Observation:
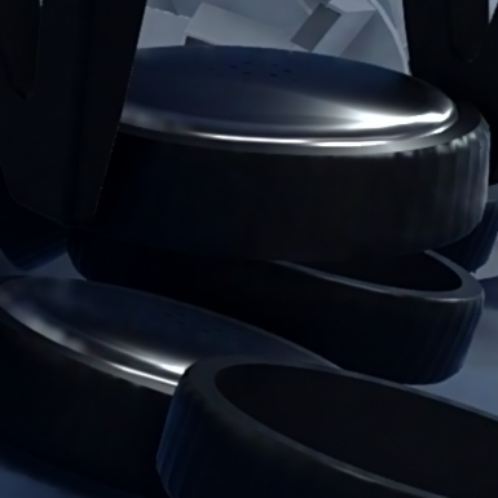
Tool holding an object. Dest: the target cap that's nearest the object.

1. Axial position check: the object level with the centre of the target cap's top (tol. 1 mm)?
No
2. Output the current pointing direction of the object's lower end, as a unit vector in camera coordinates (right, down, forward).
[-0.09, 0.96, 0.28]
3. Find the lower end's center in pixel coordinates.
(250, 199)
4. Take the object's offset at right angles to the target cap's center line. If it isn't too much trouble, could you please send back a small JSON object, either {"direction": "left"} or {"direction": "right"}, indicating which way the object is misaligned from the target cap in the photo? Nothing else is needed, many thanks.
{"direction": "right"}
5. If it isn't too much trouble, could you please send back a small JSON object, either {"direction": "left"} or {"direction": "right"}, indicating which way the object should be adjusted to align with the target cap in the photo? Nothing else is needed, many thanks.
{"direction": "left"}
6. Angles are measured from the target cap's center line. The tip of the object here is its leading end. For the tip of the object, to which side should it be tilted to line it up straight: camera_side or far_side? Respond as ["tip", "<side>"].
["tip", "camera_side"]
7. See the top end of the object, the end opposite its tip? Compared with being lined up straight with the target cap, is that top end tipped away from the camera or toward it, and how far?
Toward the camera, 6 degrees.
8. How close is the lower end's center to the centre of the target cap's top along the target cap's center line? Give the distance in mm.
17.2 mm
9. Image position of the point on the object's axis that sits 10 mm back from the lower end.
(256, 120)
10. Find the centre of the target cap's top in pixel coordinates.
(192, 322)
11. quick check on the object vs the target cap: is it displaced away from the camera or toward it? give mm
toward the camera, 2.2 mm
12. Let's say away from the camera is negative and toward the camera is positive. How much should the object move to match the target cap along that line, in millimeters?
-2.2 mm
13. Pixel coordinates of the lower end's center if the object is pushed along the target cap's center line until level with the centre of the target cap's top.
(209, 330)
